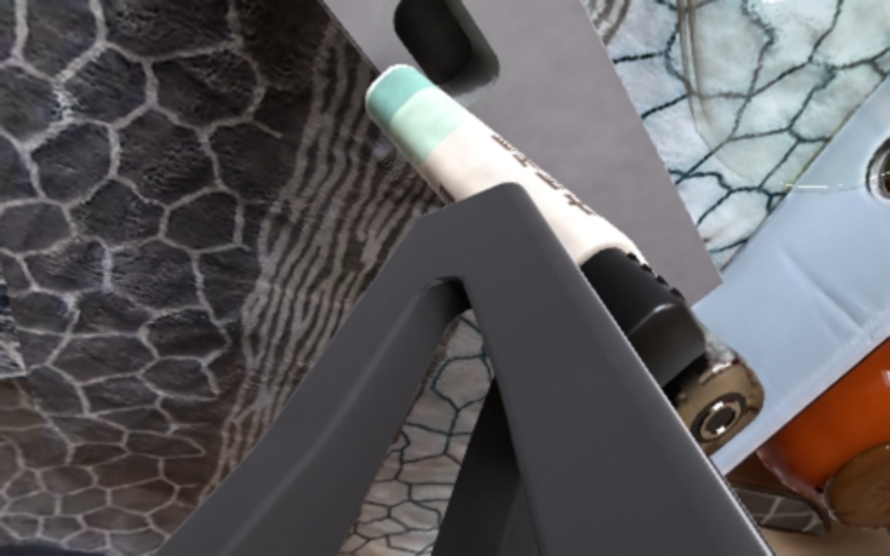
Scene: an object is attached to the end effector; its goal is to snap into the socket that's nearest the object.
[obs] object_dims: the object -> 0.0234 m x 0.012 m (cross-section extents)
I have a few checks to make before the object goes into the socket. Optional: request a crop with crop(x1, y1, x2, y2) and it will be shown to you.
crop(160, 0, 710, 550)
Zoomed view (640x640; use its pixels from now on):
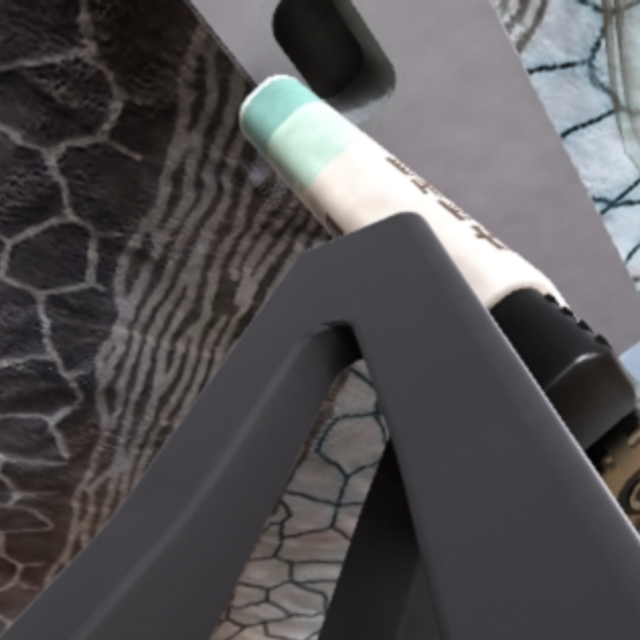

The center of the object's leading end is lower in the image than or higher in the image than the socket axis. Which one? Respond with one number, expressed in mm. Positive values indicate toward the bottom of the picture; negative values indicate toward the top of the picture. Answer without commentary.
13

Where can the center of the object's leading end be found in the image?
x=298, y=139

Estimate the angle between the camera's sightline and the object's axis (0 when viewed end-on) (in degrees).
27°

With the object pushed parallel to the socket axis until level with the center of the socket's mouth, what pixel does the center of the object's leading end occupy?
x=295, y=136

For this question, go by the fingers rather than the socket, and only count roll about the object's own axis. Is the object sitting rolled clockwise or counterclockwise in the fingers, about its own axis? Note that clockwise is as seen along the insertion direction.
counterclockwise

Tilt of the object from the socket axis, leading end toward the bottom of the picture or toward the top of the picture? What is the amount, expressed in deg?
up, 1°

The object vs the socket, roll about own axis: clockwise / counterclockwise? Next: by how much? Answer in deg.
counterclockwise, 3°

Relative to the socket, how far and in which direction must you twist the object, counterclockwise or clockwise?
Twist it 3° clockwise.

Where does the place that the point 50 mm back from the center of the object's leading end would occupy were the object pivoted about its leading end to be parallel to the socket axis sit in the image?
x=421, y=281

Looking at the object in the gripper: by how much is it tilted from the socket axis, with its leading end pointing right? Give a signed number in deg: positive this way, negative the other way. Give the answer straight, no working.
-4

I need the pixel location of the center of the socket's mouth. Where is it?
x=336, y=54

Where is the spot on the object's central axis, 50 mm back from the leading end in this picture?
x=446, y=283

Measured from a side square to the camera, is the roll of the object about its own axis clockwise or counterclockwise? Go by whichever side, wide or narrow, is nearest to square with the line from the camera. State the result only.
clockwise

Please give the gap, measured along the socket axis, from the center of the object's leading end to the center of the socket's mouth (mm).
2 mm

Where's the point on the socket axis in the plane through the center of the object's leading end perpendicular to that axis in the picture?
x=340, y=57
